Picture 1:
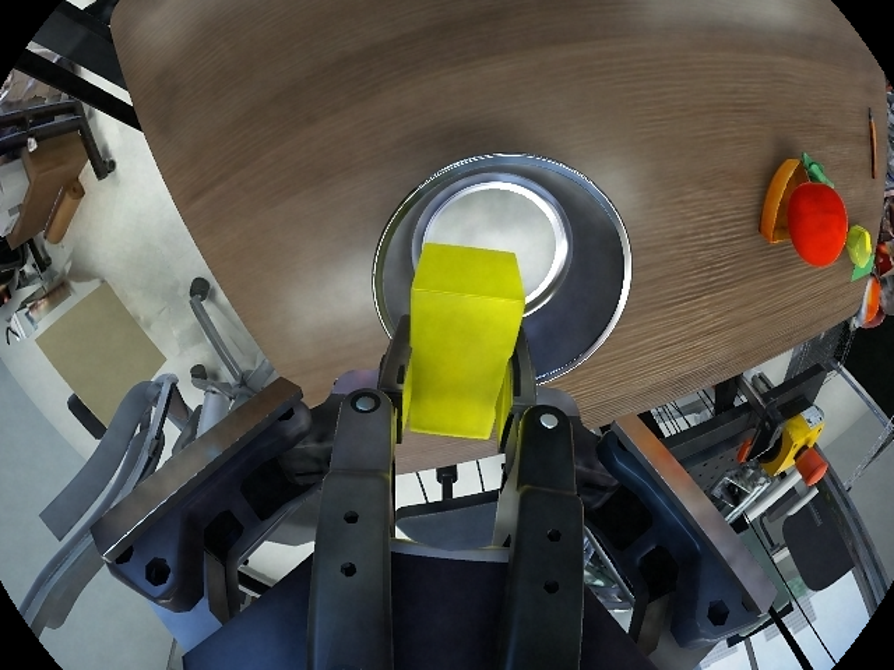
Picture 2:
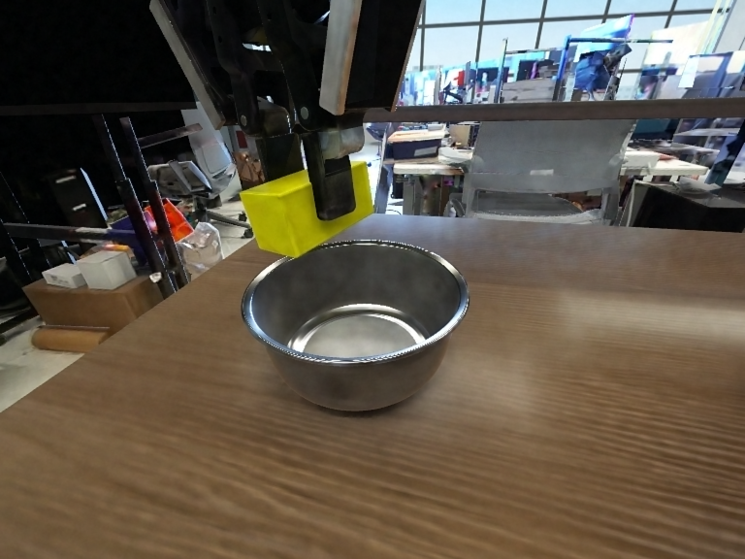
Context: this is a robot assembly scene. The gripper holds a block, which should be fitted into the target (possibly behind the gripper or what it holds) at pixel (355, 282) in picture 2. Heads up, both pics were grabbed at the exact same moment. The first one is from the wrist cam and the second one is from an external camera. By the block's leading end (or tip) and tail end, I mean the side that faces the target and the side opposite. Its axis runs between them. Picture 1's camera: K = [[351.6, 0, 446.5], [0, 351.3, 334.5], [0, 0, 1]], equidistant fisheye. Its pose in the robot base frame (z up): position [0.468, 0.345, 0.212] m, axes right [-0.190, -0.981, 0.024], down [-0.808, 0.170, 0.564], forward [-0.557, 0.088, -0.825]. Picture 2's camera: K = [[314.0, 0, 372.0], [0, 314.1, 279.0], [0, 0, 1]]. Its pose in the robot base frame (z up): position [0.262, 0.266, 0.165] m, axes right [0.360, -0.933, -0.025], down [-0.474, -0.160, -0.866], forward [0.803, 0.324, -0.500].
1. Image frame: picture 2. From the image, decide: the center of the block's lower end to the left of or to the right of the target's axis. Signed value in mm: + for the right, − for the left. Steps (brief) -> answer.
Leading end at x=320, y=230, target at x=355, y=282
Gap along the axis ≈ 25.3 mm
Pushed straight in, it lands at x=325, y=271
Its miss has a component of 29.3 px to the left
Scale that way ≈ 1.8 px/mm
Offset = 29.3 / 1.8 = 16.3 mm
Answer: -16.3
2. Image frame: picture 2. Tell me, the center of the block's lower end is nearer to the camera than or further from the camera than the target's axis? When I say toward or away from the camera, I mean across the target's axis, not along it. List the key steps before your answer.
Picture 2: leading end at x=320, y=230, target at x=355, y=282
Picture 1: leading end at x=461, y=321, target at x=509, y=292
Let g be the gap along the axis, d the offset away from picture 2's camera, and s the offset to the right in picture 2
s ≈ -16.3 mm
In picture 2 it looks 29.2 mm out along the axis: 0.86 g + 0.51 d + 0.03 s = 29.2
In picture 1 it looks 3.5 mm out along the axis: 0.49 g - 0.84 d - 0.24 s = 3.5
Solving: g = 25.4 mm, d = 15.3 mm
Answer: Further
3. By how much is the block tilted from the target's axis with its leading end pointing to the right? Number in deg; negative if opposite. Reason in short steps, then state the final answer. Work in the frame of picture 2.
Leading end at x=320, y=230
20 mm back along its center line: x=312, y=193
If it were straight, that would be at x=316, y=193
The difference has a component of 4.6 px to the left
At about 2.0 px/mm, that's 4.6 / 2.0 = 2.3 mm
Its tail end leans asin(2.3 / 20) = 7° that way, so its leading end points to the right
Answer: +7
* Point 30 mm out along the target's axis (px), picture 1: x=523, y=331
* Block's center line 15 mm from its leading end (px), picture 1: x=459, y=347
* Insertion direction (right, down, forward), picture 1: [-0.02, -0.56, 0.83]
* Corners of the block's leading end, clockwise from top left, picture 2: x=258, y=249, x=337, y=210, x=375, y=213, x=297, y=259
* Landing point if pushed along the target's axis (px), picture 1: x=457, y=289
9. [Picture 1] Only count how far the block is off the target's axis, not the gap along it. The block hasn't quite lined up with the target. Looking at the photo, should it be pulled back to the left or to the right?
It should be pulled back to the right.
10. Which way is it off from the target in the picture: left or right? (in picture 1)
Left
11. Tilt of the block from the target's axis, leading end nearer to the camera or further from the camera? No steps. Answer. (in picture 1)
Nearer
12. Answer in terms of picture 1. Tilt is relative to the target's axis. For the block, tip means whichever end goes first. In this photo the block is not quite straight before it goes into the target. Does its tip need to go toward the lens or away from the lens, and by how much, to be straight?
Away from the lens, 2°
